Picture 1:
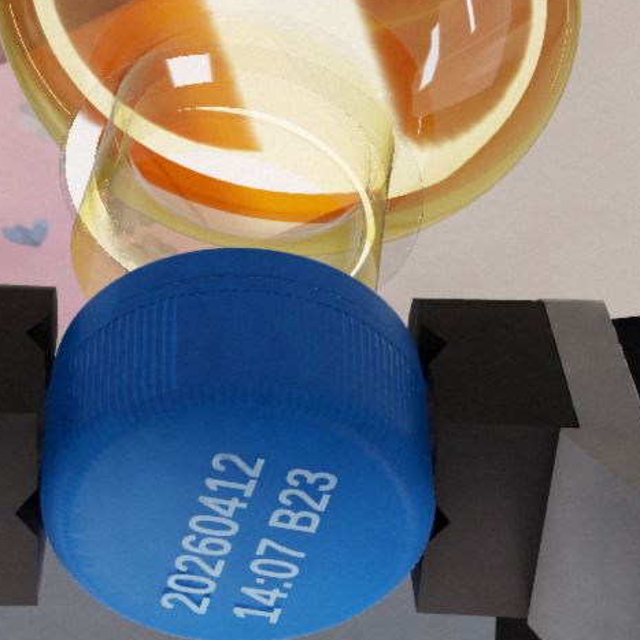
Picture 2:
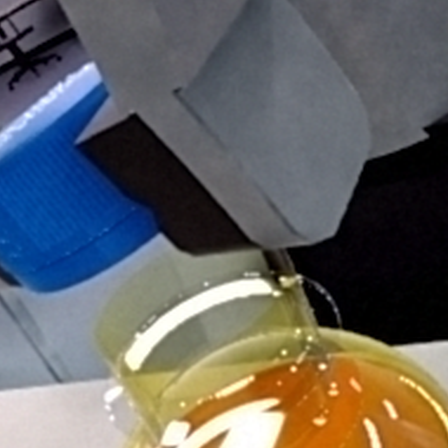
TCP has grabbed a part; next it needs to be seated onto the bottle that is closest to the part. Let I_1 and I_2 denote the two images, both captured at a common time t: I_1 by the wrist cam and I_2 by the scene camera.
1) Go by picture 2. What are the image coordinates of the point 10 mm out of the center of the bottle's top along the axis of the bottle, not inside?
[173, 265]
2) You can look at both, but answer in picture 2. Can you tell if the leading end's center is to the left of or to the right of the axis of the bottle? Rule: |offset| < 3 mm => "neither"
neither
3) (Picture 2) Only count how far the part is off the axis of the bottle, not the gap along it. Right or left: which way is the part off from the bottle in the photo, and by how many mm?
Left, 2 mm
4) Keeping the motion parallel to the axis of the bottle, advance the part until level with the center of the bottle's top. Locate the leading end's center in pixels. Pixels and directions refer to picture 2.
[189, 330]
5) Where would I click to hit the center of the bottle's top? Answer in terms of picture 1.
[233, 219]
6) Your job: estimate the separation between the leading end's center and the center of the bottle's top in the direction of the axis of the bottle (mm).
18
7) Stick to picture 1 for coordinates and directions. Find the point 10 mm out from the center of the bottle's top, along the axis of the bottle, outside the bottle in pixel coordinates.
[214, 305]
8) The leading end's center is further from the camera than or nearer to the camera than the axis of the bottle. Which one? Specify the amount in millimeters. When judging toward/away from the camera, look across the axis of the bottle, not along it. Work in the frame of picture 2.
2 mm further
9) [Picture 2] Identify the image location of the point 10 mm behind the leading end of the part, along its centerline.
[66, 144]
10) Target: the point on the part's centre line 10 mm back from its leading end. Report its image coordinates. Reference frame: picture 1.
[237, 484]
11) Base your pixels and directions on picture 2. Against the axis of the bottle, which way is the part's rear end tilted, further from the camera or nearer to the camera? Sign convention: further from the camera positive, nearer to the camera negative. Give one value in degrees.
5
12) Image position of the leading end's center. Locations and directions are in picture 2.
[123, 213]
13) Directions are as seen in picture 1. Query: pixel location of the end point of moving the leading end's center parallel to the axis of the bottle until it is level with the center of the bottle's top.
[269, 221]
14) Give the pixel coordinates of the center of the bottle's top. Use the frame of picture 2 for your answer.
[208, 331]
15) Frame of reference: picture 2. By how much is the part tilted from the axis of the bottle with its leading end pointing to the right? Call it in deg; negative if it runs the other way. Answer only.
8
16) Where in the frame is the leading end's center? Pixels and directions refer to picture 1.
[237, 381]
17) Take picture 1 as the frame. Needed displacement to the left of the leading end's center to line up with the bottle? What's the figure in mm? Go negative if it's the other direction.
3
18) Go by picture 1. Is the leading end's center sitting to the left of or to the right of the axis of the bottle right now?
Right
